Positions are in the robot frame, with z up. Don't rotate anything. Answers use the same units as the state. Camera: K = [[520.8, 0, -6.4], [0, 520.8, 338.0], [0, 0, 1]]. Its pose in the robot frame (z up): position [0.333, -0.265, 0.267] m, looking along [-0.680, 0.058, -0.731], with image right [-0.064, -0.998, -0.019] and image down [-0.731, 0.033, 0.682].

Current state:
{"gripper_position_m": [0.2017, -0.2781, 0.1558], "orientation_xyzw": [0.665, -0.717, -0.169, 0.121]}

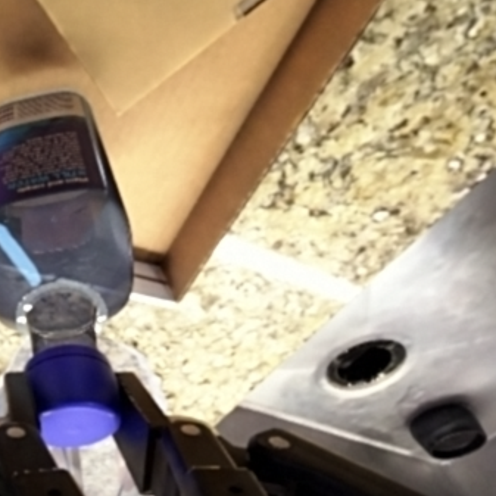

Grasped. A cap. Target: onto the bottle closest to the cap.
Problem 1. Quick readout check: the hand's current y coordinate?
-0.2781 m
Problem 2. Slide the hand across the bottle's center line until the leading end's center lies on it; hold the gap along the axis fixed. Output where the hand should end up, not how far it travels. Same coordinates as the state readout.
[0.2016, -0.2783, 0.1558]
